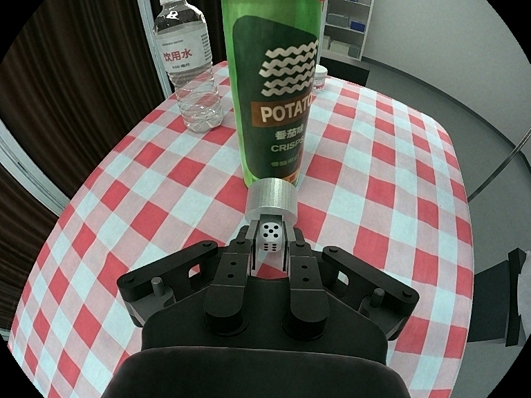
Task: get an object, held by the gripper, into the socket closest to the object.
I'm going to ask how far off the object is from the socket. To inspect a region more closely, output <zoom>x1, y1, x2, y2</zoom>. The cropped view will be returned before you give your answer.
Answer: <zoom>210, 180, 310, 280</zoom>
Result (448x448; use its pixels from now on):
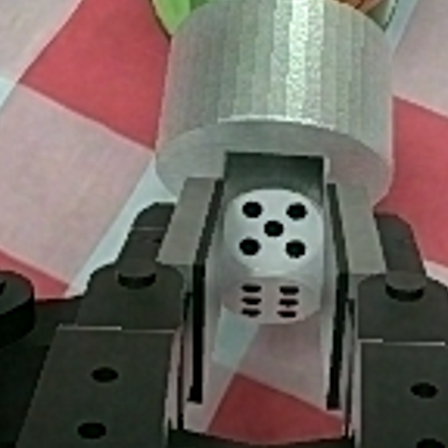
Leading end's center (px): (274, 215)
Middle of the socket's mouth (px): (273, 178)
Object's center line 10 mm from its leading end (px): (272, 262)
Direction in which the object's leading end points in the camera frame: [0.06, -0.74, 0.67]
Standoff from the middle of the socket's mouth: 0.63 cm
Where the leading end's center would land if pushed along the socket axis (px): (276, 183)

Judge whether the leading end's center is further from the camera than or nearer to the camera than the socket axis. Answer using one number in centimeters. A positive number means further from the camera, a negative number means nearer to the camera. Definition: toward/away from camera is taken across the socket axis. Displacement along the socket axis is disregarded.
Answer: 0.17

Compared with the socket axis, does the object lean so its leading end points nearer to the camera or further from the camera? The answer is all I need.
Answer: Further

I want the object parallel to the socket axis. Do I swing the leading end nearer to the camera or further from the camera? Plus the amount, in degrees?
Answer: 10° nearer

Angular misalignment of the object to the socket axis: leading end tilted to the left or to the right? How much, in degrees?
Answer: 1° left

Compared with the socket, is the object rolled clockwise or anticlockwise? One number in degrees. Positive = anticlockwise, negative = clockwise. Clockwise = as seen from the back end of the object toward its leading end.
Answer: 0

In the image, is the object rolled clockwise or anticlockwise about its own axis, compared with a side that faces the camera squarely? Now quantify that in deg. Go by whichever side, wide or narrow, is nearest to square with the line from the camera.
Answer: 0°
